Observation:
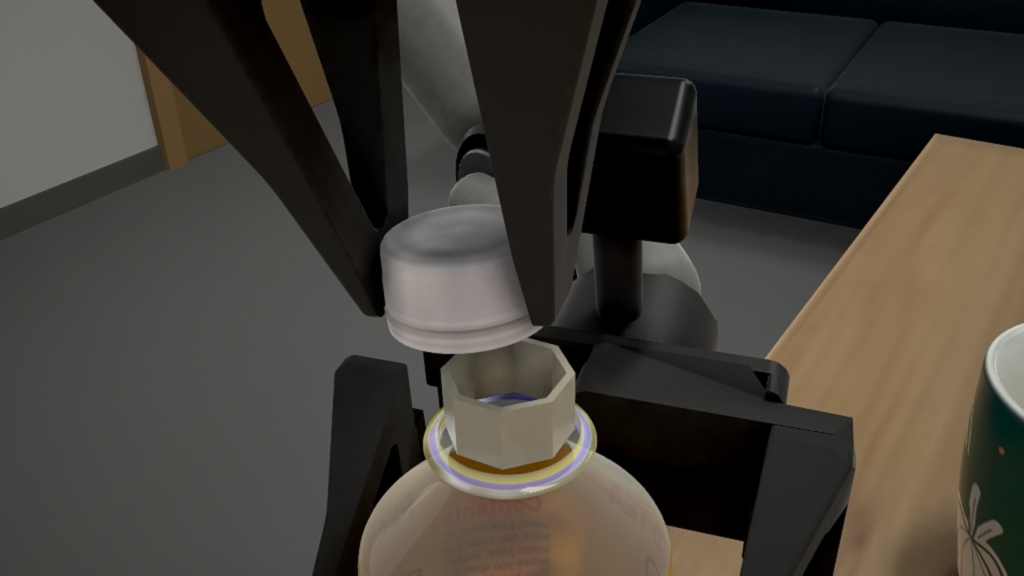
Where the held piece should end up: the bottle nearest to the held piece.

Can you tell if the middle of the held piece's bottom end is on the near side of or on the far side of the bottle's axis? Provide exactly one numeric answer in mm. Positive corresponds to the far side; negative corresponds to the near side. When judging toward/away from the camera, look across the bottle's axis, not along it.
6.9
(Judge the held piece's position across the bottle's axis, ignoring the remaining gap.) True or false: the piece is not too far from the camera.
False
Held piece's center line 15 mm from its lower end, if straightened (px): [466, 239]
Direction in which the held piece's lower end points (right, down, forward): [0.09, 0.90, 0.42]
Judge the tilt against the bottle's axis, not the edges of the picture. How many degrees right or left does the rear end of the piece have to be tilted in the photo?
3° right.
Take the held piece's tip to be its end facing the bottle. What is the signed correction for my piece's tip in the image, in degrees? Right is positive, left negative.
-3°
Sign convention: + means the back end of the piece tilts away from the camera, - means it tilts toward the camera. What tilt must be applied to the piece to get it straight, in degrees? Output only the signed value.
-6
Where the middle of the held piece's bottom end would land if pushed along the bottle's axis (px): [473, 351]
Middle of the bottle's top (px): [507, 371]
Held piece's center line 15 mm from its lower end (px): [461, 236]
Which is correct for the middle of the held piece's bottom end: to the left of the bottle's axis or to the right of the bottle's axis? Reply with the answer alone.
Left
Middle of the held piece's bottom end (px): [470, 313]
